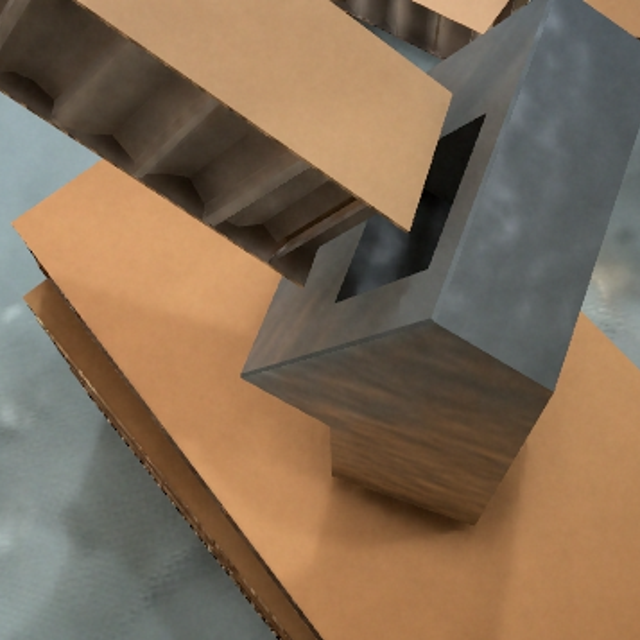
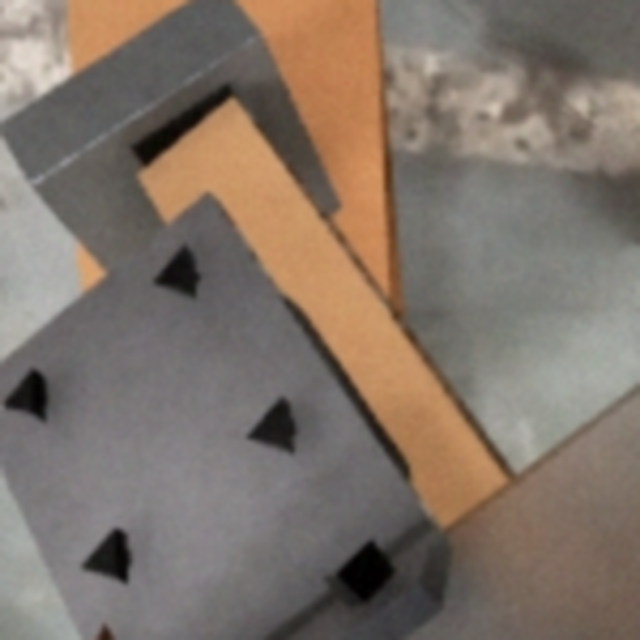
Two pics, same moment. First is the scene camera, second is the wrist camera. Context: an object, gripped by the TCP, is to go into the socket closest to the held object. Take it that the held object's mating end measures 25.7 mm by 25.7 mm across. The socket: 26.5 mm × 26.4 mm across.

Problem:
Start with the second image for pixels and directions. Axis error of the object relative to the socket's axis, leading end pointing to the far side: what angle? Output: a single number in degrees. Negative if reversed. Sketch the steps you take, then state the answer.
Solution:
If it were straight, the object would be seen about 46° from end-on
It's seen about 43° from end-on
Its tail end leans 46 - 43 = 3° to the near side, so its leading end points to the far side
Final answer: 3
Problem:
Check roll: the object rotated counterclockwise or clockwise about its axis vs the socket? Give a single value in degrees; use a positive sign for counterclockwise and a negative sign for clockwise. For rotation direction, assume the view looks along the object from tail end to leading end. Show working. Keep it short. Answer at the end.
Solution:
Across its leading end, its midline runs from (172, 207) to (264, 131)
Matched to the socket, that would run from (167, 201) to (268, 138)
So it's rolled about 9° counterclockwise
Final answer: 9
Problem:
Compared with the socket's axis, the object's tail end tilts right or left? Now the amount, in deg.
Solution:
left, 2 deg
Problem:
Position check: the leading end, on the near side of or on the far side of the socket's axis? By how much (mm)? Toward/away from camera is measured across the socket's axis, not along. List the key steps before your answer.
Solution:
The second image: leading end at (217, 169), socket at (206, 152)
The first image: leading end at (375, 194), socket at (406, 212)
Let g be the gap along the axis, d the offset away from the second image's camera, and s the offset to the right in the second image
s ≈ -0.1 mm
In the second image it looks 4.3 mm out along the axis: 0.71 g + 0.7 d = 4.3
In the first image it looks 5.5 mm out along the axis: 0.93 g + 0.31 d - 0.2 s = 5.5
Solving: g = 5.8 mm, d = 0.3 mm
Final answer: far side, 0.3 mm
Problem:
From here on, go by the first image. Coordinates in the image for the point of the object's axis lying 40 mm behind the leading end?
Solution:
(157, 41)
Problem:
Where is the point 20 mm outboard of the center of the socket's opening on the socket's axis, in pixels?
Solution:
(298, 146)
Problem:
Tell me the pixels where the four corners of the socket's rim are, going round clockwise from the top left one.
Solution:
(389, 166), (487, 112), (428, 269), (334, 303)
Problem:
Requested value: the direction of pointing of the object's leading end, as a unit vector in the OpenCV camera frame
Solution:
[0.82, 0.50, 0.28]
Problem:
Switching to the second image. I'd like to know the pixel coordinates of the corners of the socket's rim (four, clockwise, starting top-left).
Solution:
(128, 148), (235, 78), (276, 156), (179, 220)
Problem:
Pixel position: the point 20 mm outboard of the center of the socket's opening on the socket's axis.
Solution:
(247, 210)
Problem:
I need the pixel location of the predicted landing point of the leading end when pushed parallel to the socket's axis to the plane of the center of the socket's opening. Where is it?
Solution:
(206, 153)
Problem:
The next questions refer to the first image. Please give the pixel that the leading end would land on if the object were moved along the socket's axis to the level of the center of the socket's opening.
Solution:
(405, 212)
